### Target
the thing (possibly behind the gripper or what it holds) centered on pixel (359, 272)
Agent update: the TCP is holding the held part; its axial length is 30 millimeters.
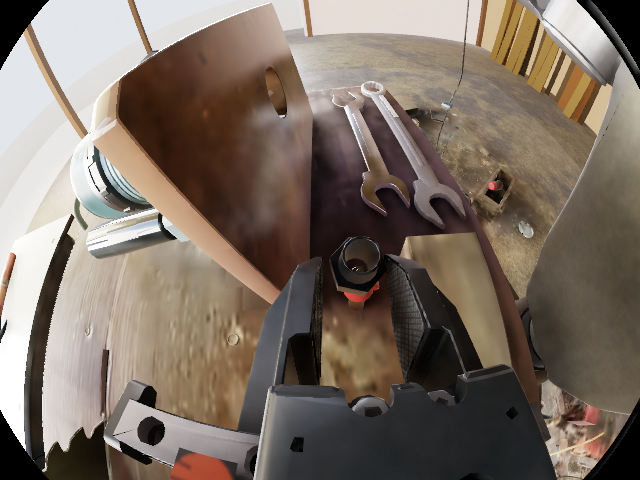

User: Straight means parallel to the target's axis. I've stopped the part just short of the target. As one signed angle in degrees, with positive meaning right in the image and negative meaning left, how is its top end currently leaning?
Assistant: 4°
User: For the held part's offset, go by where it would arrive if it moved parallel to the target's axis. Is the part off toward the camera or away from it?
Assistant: toward
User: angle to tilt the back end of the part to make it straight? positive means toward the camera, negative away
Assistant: -14°
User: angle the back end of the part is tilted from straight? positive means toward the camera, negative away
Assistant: +14°
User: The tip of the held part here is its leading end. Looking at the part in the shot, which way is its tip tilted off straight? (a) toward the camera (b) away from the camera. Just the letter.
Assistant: b
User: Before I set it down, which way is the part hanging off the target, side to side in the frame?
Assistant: Left
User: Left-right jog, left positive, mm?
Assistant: -2.3 mm
